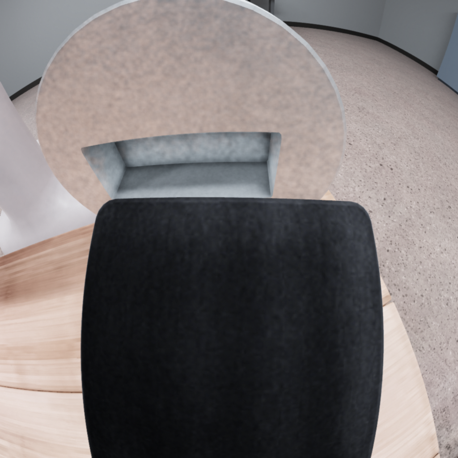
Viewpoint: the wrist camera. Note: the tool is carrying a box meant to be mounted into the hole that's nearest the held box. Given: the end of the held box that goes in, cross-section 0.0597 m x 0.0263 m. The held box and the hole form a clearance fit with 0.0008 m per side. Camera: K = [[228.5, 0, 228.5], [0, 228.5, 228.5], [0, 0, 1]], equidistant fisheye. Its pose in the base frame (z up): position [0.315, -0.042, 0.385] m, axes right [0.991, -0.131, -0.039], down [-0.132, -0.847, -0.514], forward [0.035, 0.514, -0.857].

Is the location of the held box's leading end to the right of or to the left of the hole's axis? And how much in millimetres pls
16.4 mm right
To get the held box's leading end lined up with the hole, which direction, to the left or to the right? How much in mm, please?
16.4 mm left
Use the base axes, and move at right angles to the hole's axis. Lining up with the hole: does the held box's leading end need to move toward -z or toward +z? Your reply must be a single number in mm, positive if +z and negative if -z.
-1.7
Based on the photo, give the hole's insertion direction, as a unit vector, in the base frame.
[0.16, 0.99, 0.00]
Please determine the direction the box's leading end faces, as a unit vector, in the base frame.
[0.15, 0.97, 0.18]
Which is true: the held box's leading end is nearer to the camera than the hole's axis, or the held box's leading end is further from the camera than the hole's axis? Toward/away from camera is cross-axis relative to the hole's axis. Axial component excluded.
Nearer
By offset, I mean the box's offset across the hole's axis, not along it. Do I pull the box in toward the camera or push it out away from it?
Push it out away from the camera, 5.5 mm.
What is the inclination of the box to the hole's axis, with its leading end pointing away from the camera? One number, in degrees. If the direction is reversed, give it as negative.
-10
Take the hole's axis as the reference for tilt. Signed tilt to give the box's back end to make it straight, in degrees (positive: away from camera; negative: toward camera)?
-10°
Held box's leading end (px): (231, 218)
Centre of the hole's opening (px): (177, 170)
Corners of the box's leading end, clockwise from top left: (103, 196), (360, 196), (322, 235), (143, 234)
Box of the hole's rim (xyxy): [79, 132, 282, 201]
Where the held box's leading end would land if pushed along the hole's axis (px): (232, 165)
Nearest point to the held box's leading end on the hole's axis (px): (166, 222)
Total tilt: 10°
